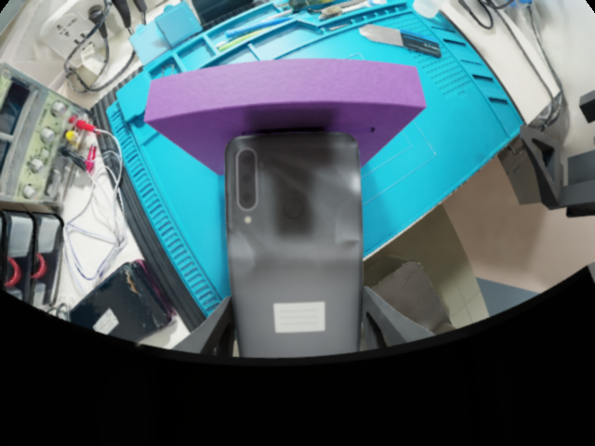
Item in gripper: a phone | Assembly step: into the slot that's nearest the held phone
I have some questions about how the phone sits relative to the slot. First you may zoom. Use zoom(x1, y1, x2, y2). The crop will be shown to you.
zoom(120, 70, 480, 430)
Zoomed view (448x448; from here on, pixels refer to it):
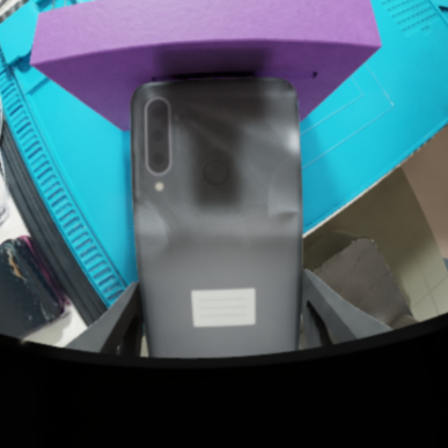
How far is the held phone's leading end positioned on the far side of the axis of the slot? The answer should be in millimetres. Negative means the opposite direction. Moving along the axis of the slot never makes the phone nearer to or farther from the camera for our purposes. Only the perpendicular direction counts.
0
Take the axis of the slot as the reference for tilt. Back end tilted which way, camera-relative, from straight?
Away from the camera.
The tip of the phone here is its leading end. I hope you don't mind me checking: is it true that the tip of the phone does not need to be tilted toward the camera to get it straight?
Yes
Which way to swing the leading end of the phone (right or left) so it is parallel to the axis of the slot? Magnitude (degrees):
Left, 1°
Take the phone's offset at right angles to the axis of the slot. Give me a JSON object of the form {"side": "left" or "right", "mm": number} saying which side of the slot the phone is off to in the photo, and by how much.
{"side": "left", "mm": 10}
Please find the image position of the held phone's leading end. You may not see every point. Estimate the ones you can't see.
(213, 79)
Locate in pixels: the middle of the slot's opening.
(235, 75)
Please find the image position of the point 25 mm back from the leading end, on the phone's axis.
(215, 133)
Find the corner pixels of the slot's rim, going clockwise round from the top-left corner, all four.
(150, 76), (319, 71), (314, 78), (154, 83)
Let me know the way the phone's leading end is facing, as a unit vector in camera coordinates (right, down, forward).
[-0.04, -1.00, -0.04]
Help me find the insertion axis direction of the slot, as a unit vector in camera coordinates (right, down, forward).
[-0.05, -1.00, 0.03]
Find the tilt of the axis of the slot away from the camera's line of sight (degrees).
67°
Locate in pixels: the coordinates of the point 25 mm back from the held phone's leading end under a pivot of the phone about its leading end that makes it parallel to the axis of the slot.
(215, 132)
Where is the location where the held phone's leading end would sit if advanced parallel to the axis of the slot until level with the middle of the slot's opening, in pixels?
(213, 76)
